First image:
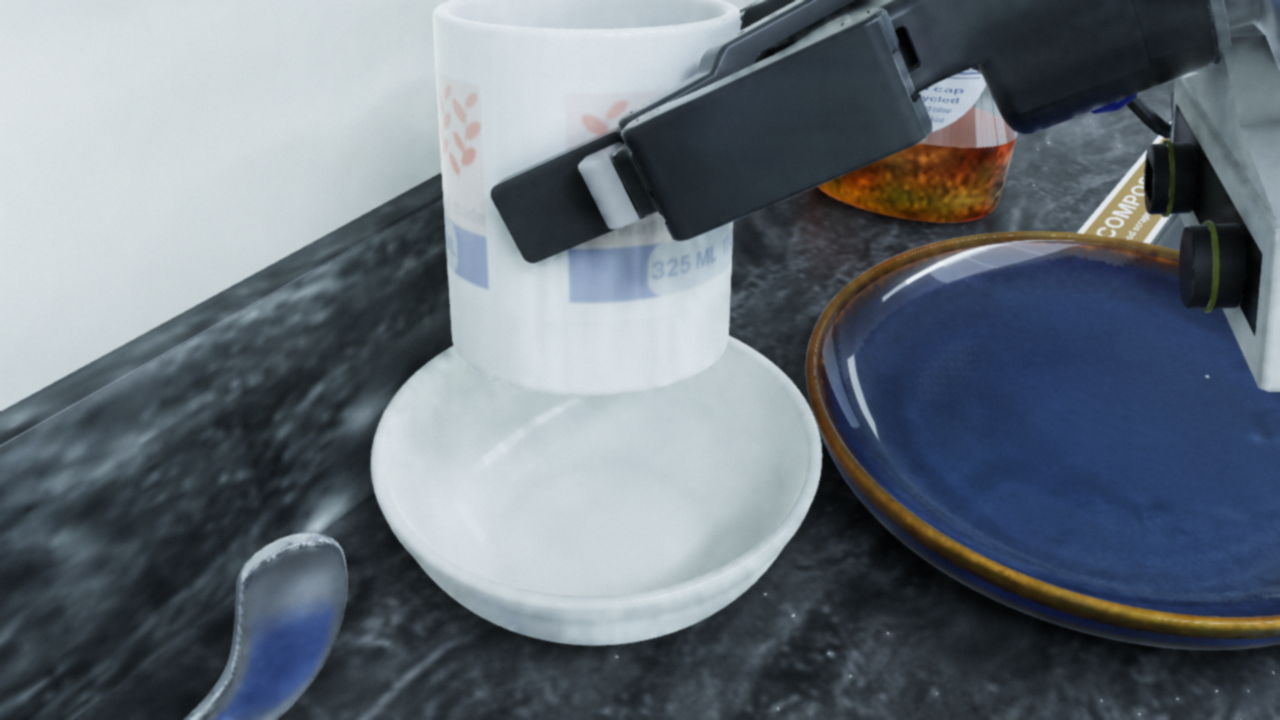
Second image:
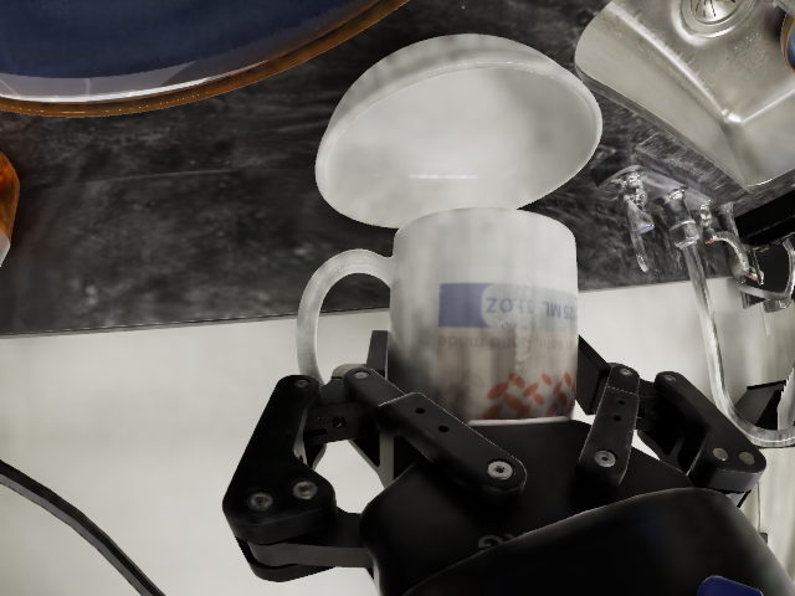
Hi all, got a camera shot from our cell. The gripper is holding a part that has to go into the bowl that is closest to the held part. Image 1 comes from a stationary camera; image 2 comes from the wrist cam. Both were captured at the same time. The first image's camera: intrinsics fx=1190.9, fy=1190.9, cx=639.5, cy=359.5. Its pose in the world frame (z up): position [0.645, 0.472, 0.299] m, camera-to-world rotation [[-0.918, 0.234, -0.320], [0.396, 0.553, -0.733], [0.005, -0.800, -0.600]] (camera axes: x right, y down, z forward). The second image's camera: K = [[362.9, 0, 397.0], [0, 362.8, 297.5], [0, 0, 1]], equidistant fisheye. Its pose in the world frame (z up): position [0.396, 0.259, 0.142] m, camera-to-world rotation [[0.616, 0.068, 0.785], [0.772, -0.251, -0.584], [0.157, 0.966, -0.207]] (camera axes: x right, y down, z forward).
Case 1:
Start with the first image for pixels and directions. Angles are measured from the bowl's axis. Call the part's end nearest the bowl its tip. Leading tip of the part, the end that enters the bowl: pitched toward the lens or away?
Toward the lens

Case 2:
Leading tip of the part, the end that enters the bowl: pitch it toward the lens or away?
Away

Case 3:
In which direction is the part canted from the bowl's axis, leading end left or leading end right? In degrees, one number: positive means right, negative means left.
-1
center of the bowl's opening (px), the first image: (596, 434)
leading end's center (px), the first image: (591, 338)
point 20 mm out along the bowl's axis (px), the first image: (595, 384)
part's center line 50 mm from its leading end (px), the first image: (589, 174)
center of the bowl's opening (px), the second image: (465, 170)
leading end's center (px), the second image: (484, 241)
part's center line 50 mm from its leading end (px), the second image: (482, 354)
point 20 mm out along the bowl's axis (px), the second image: (475, 206)
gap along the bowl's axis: 37.5 mm
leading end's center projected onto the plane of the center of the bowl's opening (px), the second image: (466, 171)
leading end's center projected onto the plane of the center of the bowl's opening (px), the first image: (593, 434)

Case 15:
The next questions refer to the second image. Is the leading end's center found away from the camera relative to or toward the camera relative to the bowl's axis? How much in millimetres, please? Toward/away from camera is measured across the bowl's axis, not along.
away, 1.1 mm

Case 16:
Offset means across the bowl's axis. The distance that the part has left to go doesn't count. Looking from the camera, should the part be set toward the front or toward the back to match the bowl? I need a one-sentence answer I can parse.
It should be set toward the front.
